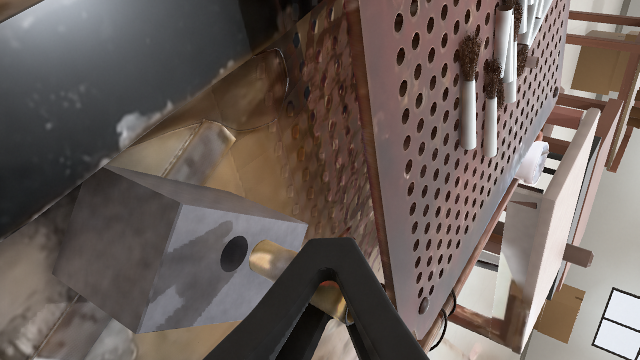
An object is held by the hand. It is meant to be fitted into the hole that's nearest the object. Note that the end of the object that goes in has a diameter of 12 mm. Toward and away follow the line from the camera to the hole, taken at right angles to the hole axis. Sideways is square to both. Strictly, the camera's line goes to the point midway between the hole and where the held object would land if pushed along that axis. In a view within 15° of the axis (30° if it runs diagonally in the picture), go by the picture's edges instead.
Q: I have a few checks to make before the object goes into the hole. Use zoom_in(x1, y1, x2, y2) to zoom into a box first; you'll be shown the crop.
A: zoom_in(170, 150, 380, 360)
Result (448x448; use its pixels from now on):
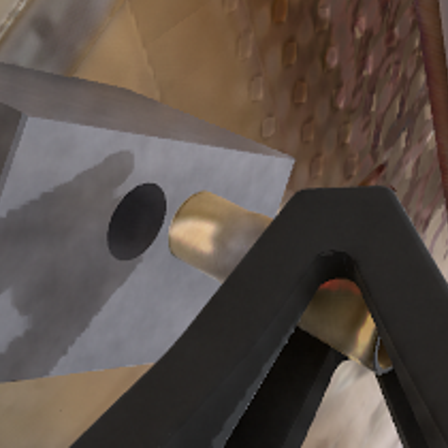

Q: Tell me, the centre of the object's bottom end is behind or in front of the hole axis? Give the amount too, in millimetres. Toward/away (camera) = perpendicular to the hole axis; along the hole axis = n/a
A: behind, 1.6 mm

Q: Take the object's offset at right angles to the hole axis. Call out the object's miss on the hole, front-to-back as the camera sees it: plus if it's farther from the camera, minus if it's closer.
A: +1.6 mm

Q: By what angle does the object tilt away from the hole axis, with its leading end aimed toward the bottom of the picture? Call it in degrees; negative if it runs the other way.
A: -0.6

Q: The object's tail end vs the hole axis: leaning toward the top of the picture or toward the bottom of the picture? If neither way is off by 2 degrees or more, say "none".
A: none

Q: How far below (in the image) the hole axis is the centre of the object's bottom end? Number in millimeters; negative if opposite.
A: -3.3

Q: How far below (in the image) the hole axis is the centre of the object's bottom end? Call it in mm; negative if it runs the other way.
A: -3.3

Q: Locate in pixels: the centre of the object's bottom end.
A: (190, 223)

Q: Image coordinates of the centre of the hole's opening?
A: (137, 221)

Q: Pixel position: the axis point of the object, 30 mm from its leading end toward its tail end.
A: (352, 304)

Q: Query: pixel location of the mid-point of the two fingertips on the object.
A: (351, 228)

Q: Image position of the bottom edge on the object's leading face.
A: (173, 257)

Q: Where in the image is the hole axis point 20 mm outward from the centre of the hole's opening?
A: (236, 271)

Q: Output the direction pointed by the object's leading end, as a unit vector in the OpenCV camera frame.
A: [-0.81, -0.30, 0.51]

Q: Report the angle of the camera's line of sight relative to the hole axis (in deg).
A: 53.4 degrees

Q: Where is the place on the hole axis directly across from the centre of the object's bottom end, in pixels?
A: (175, 240)

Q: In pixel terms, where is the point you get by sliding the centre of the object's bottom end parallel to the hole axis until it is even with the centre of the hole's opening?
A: (153, 205)

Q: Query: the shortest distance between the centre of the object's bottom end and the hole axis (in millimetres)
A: 3.7 mm
